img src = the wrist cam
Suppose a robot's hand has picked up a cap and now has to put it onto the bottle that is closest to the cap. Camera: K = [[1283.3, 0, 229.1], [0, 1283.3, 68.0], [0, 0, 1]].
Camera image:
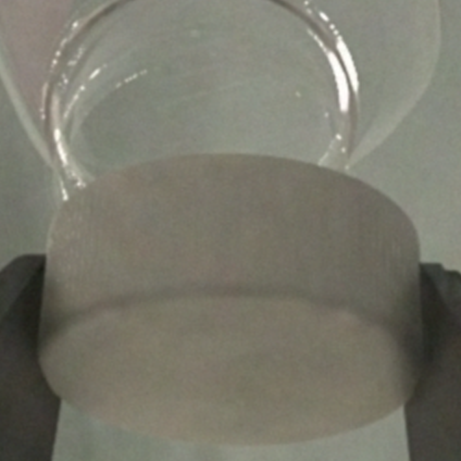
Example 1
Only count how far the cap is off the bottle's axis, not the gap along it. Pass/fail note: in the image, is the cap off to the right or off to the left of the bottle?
Off to the right

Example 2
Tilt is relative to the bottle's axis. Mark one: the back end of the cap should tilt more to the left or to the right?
right

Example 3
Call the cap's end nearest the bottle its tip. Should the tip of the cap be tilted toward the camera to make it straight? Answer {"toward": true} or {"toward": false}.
{"toward": false}
